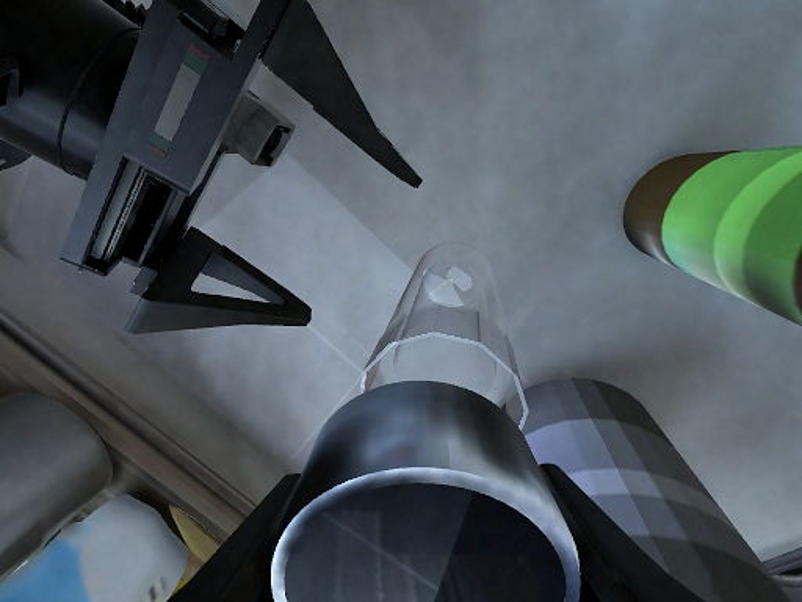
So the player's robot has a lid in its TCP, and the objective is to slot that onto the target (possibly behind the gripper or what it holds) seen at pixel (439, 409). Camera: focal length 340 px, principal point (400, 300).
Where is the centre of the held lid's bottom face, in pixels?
(420, 481)
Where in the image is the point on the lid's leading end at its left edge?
(308, 469)
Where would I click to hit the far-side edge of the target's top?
(430, 471)
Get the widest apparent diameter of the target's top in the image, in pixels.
169
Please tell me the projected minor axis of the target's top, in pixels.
137
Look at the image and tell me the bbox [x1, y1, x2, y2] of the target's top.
[358, 334, 525, 472]
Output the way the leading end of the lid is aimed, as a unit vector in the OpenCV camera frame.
[0.04, -0.27, 0.96]
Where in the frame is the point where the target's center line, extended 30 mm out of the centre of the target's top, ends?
(430, 479)
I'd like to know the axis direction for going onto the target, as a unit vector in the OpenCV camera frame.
[0.18, -0.35, 0.92]
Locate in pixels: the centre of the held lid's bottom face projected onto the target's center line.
(432, 464)
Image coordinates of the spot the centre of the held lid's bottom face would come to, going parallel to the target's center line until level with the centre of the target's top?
(428, 423)
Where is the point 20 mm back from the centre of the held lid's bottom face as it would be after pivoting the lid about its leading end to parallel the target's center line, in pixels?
(409, 550)
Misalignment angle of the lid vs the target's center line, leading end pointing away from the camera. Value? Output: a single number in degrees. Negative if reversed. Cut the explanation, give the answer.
+6
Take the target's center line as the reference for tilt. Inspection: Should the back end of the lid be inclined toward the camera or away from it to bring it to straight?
The back end should be inclined 6° away from the camera.
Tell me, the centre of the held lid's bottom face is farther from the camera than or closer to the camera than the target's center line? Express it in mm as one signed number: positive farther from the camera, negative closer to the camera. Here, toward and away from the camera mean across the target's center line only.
+7
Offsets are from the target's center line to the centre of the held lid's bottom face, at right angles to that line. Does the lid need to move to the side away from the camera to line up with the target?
No
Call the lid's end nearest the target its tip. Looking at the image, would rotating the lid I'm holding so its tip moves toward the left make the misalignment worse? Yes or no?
Yes
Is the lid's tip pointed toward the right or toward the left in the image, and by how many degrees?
Toward the left, 8°
